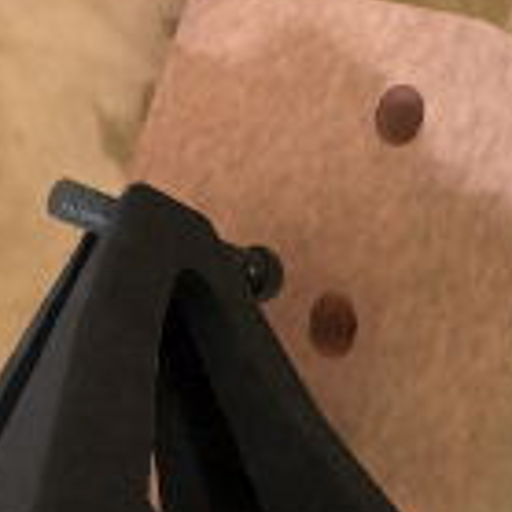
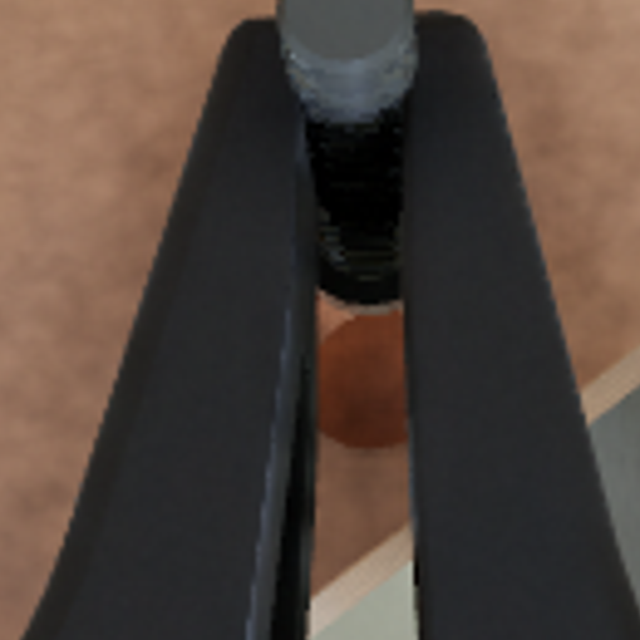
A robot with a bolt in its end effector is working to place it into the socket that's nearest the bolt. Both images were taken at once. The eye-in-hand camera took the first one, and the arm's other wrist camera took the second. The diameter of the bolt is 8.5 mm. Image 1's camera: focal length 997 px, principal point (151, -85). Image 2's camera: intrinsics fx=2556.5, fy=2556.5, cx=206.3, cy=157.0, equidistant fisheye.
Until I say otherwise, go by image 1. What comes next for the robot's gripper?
Tilt the bolt's back end 6° down in the image, pivoting on its leading end. Shift the bolt 4.8 mm down in the image and 2.7 mm toward the camera. Then slide it straight in.
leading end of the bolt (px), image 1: (270, 279)
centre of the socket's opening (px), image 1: (332, 325)
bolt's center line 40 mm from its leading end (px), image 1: (63, 199)
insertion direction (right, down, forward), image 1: [0.79, 0.35, 0.51]
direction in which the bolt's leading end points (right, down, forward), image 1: [0.78, 0.44, 0.45]
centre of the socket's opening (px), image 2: (370, 364)
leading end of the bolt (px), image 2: (370, 248)
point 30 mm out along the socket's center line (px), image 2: (328, 303)
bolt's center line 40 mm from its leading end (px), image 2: (345, 12)
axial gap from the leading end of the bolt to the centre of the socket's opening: 12.2 mm
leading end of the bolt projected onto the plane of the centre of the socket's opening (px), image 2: (384, 277)
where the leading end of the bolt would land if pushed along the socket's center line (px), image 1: (324, 291)
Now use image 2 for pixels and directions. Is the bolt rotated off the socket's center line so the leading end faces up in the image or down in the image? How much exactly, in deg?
down, 6°
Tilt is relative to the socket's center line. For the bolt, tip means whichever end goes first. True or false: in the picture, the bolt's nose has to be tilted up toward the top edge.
True
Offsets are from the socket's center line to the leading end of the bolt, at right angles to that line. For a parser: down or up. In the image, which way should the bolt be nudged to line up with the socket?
down
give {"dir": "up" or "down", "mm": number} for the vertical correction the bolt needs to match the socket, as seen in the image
{"dir": "down", "mm": 5.4}
